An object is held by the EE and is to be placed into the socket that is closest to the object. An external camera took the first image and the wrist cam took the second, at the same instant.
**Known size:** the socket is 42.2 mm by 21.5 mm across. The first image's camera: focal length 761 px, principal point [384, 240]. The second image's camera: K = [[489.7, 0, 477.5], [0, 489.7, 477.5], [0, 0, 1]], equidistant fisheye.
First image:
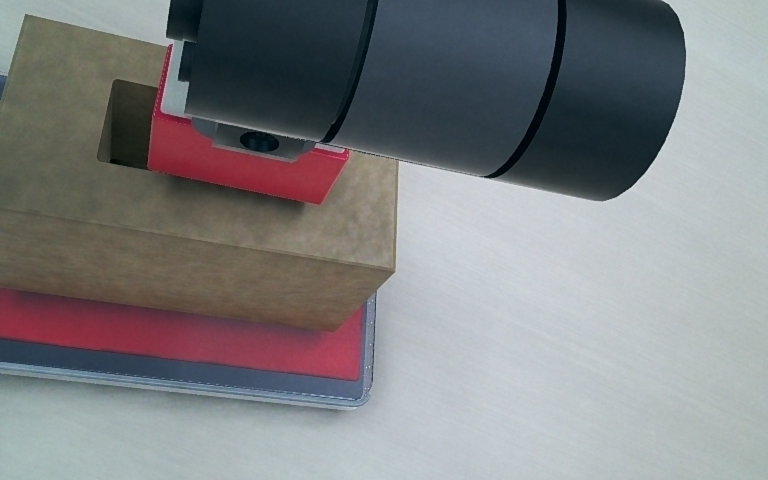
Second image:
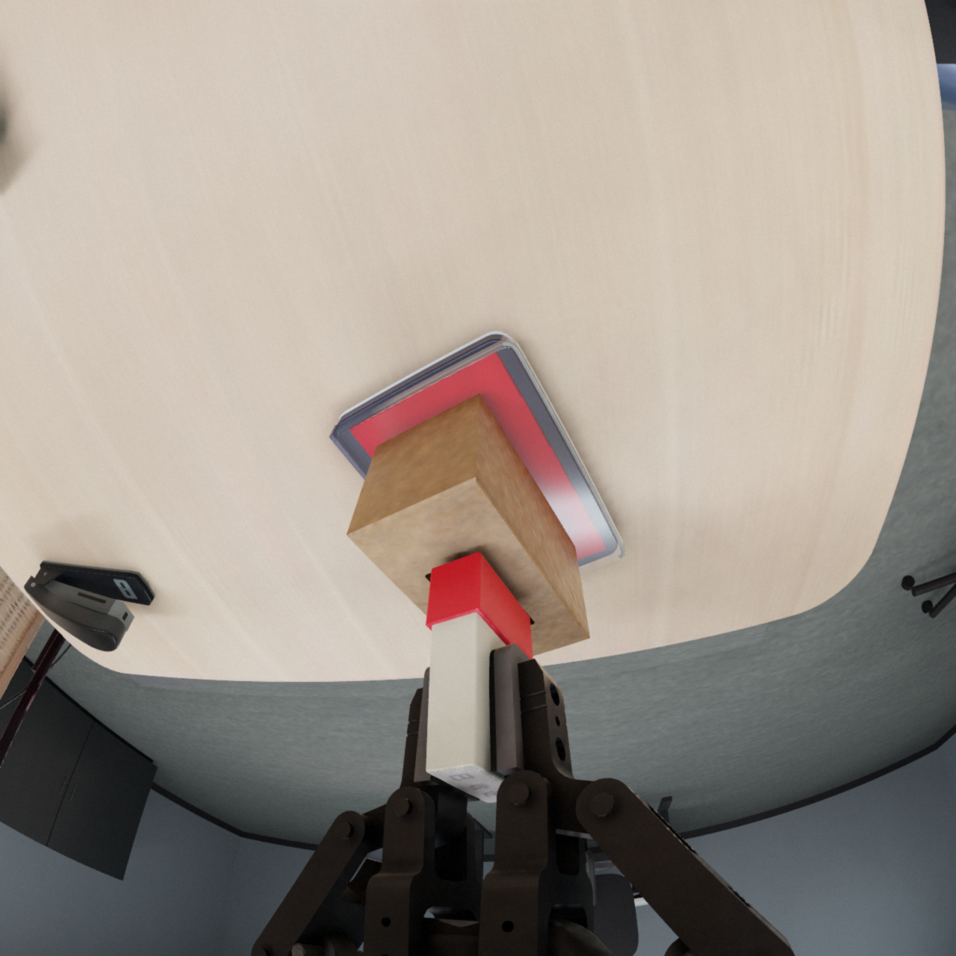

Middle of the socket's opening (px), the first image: [202, 137]
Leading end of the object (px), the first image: [242, 154]
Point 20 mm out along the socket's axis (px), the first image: [213, 89]
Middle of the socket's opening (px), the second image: [482, 601]
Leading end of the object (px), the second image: [483, 595]
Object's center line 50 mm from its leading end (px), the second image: [482, 735]
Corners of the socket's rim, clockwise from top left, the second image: [423, 575], [479, 554], [535, 623], [485, 639]
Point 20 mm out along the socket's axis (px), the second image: [481, 648]
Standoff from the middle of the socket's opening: 5.8 mm
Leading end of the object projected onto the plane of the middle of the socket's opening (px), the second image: [483, 582]
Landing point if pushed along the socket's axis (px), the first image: [238, 166]

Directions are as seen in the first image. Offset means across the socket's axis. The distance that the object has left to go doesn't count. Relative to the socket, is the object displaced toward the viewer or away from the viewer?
Toward the viewer

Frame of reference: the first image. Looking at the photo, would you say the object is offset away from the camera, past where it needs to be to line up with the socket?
No

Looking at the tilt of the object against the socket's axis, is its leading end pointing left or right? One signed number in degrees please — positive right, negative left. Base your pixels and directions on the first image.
+0.7

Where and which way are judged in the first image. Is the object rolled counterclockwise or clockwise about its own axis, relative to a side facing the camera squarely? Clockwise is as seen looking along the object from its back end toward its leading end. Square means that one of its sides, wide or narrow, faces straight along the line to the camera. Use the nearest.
Counterclockwise

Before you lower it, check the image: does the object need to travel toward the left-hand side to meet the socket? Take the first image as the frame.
Yes

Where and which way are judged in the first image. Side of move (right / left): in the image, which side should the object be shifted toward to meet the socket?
Left

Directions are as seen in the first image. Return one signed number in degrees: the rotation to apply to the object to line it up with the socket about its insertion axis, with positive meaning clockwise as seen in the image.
-1.8
